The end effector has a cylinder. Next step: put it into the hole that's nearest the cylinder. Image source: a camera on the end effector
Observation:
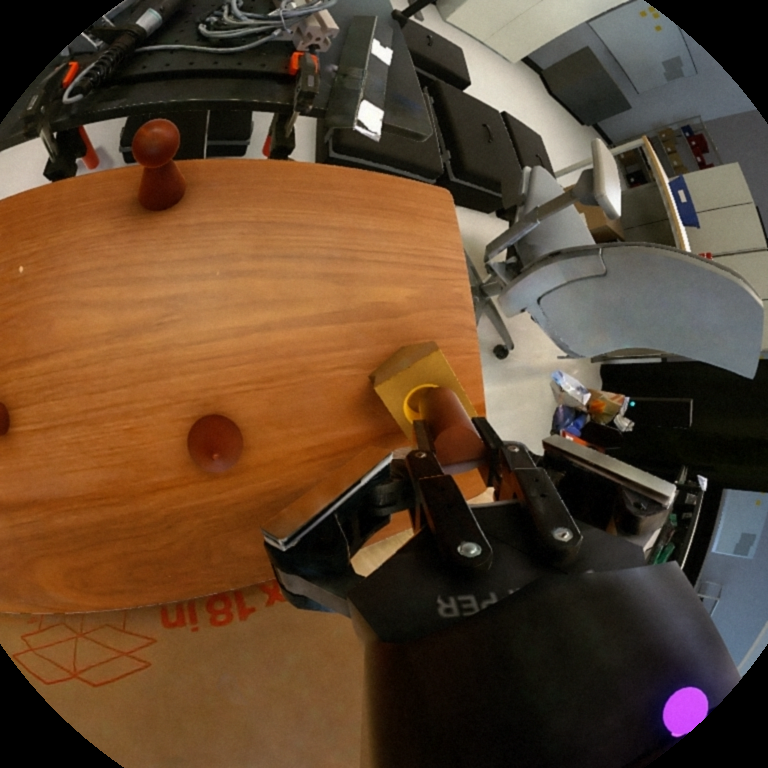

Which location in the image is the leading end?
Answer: (439, 406)
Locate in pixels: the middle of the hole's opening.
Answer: (427, 406)
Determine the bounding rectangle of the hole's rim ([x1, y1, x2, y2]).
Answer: [406, 386, 448, 426]
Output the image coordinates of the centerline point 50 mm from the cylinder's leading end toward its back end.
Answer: (451, 439)
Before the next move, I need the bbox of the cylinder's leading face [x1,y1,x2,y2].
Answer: [418, 386, 459, 425]
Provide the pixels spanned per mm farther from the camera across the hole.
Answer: 1.4
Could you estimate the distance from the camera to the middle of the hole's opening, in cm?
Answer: 21.8 cm
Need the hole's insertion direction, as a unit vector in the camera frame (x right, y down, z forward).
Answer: [0.03, -0.30, 0.95]
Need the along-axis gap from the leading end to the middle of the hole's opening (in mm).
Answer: 6.7 mm
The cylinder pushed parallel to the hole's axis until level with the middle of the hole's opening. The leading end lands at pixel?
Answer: (437, 402)
